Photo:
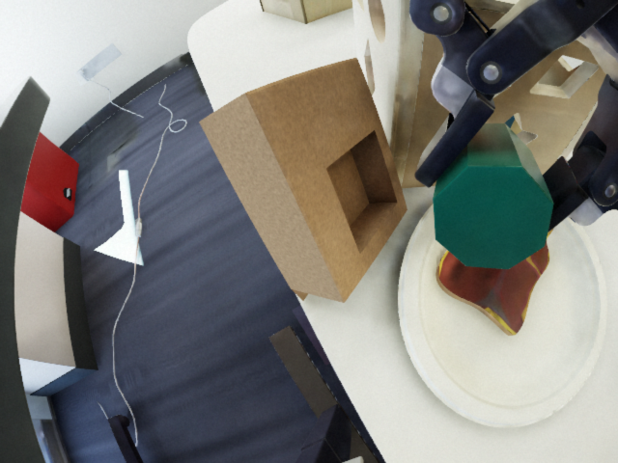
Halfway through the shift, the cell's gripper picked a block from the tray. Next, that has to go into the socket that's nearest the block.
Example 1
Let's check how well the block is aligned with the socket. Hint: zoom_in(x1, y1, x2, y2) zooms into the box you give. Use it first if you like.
zoom_in(260, 60, 570, 370)
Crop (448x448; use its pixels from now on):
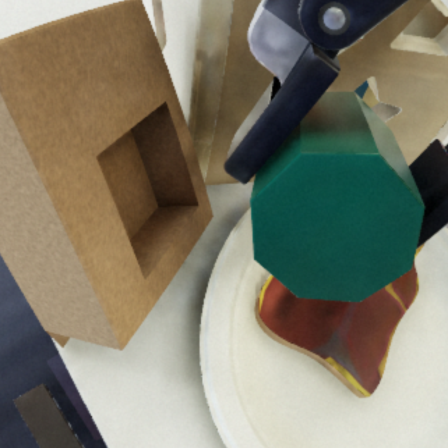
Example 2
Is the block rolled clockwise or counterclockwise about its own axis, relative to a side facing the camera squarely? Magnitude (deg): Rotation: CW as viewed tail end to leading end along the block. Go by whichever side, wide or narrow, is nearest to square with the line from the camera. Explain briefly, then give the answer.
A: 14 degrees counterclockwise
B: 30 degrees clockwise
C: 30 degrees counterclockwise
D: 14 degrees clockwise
Across its leading end, its midline runs from (258, 153) to (262, 217)
Square to the camera, that would run from (260, 150) to (260, 223)
So it's rolled about 30° counterclockwise
Answer: C
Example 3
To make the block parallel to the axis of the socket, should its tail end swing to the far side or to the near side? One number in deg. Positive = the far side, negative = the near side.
-11
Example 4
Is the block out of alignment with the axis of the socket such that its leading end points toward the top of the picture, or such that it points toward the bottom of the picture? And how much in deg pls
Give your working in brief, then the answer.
Leading end at (261, 186)
30 mm back along its center line: (374, 190)
If it were straight, that would be at (376, 185)
The difference has a component of 4.7 px toward the bottom of the picture
At about 4.22 px/mm, that's 4.7 / 4.22 = 1.1 mm
Its tail end leans asin(1.1 / 30) = 2° that way, so its leading end points toward the top of the picture
Answer: up, 2 degrees
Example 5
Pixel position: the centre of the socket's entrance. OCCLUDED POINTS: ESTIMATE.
(157, 185)
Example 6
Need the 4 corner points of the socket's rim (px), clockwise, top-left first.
(95, 156), (166, 101), (198, 205), (144, 280)
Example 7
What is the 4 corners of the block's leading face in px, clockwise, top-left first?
(263, 124), (268, 181), (253, 265), (249, 195)
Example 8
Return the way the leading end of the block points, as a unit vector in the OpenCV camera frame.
[-0.84, -0.05, 0.54]
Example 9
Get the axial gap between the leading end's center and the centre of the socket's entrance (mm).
32.5 mm
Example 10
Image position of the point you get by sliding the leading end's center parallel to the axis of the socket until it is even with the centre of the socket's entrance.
(155, 190)
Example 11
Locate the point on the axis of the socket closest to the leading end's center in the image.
(262, 180)
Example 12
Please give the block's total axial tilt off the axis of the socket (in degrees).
11 degrees
